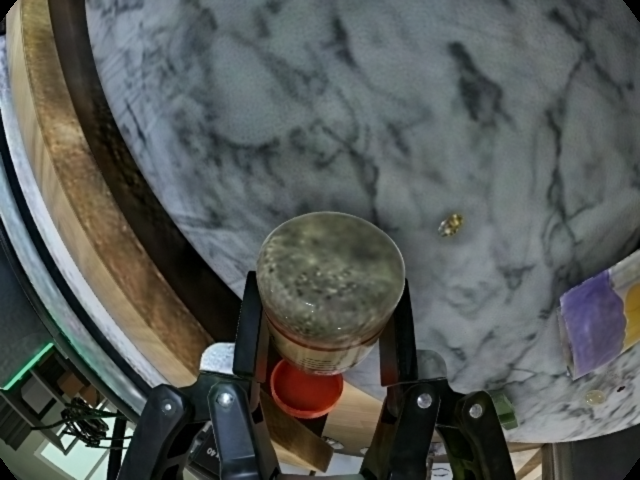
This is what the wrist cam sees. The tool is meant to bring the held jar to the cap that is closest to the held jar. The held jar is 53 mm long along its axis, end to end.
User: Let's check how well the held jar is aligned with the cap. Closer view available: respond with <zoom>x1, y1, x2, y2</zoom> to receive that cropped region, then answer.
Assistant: <zoom>130, 170, 430, 470</zoom>
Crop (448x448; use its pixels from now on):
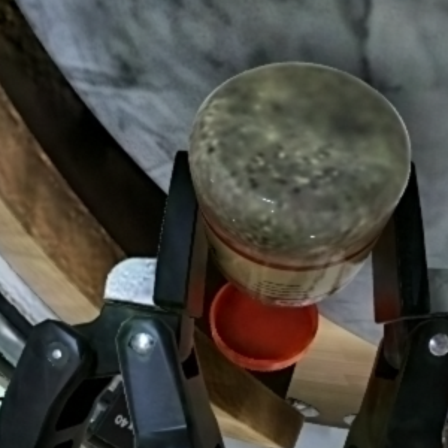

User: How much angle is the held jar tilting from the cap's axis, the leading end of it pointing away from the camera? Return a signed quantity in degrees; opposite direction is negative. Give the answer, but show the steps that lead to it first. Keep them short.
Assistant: If it were straight, the held jar would be seen about 38° from end-on
It's seen about 26° from end-on
Its rear end leans 38 - 26 = 12° toward the camera, so its leading end points away from the camera
So: 12

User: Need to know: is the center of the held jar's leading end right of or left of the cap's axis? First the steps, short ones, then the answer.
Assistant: Leading end at [286, 245], cap at [264, 314]
Gap along the axis ≈ 50.8 mm
Pushed straight in, it lands at [277, 320]
Its miss has a component of 13.6 px right
Scale that way ≈ 2.55 px/mm
Offset = 13.6 / 2.55 = 5.3 mm
So: Right

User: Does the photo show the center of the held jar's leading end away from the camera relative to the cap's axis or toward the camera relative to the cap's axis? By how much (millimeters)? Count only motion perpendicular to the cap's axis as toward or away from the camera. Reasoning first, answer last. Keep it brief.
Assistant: Leading end at [286, 245], cap at [264, 314]
Gap along the axis ≈ 50.8 mm
Pushed straight in, it lands at [277, 320]
Its miss has a component of 4.5 px toward the camera
Scale that way ≈ 2.17 px/mm
Offset = 4.5 / 2.17 = 2.1 mm
So: 2.1 mm toward

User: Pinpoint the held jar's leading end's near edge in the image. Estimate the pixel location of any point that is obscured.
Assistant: [281, 308]

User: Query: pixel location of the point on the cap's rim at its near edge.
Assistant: [259, 360]

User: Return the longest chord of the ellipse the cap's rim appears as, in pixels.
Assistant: 102

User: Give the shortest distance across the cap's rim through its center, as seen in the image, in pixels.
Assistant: 86

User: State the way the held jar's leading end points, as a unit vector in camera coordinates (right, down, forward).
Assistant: [-0.06, 0.71, 0.70]

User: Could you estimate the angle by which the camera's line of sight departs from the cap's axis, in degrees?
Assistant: 27

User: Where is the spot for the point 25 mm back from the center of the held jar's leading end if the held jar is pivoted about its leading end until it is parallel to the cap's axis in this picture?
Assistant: [292, 185]
